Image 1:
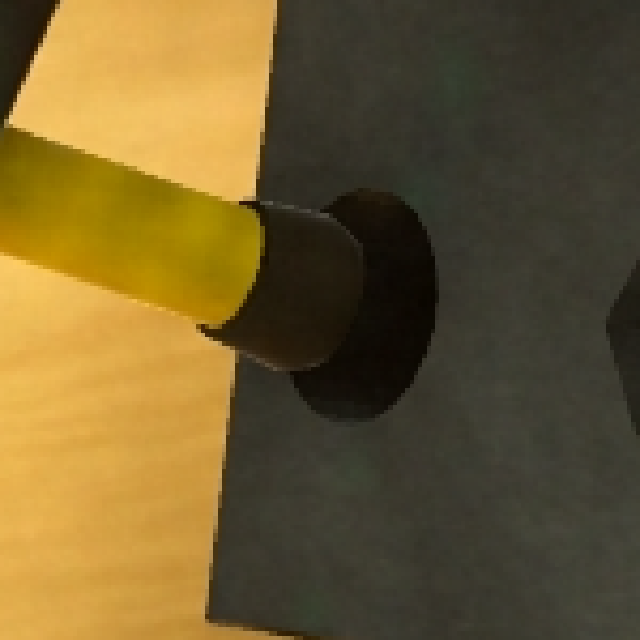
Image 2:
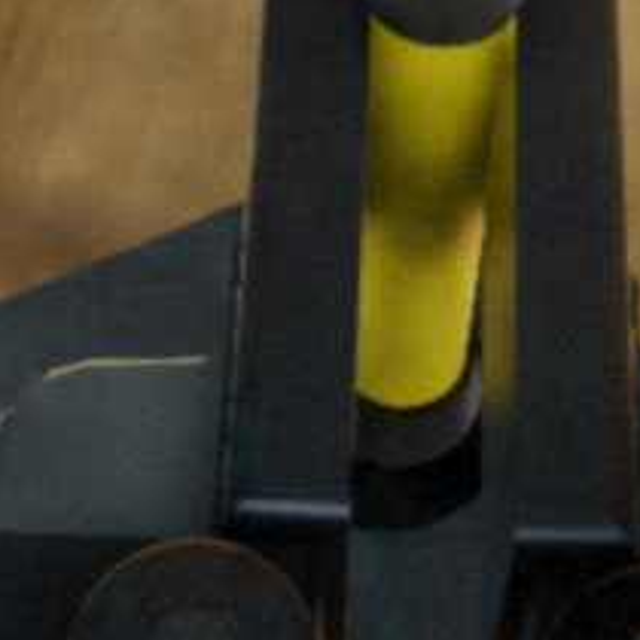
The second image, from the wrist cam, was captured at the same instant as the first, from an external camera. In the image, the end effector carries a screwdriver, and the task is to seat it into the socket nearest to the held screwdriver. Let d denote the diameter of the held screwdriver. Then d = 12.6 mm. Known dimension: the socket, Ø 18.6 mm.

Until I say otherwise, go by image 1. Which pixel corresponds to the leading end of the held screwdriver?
(325, 300)

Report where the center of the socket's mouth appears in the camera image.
(357, 306)

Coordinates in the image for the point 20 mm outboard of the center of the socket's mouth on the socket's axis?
(157, 275)

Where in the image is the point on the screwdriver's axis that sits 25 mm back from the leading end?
(47, 204)

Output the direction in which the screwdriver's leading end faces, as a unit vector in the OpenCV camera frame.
[0.82, 0.27, 0.50]

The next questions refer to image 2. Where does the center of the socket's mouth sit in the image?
(396, 421)

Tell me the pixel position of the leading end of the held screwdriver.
(395, 400)

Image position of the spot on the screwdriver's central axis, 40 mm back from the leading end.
(425, 121)

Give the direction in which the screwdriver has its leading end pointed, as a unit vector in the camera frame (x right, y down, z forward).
[-0.03, 0.60, 0.80]

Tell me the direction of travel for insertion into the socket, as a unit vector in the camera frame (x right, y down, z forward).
[0.20, 0.66, 0.72]

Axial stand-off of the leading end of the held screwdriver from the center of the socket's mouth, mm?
3.0 mm

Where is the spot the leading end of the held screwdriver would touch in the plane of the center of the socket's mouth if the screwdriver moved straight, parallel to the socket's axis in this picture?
(402, 420)

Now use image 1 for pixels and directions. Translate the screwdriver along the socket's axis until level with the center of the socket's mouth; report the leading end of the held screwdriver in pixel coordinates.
(353, 304)

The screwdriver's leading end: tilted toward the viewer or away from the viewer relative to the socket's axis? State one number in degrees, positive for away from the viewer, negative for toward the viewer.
-11

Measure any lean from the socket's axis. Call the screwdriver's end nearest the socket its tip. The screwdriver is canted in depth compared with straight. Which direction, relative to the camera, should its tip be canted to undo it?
Away from the camera

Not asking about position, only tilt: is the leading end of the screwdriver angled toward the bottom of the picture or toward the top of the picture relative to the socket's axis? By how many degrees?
down, 9 deg

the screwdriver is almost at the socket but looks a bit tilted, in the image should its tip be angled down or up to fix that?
its tip should be angled up.
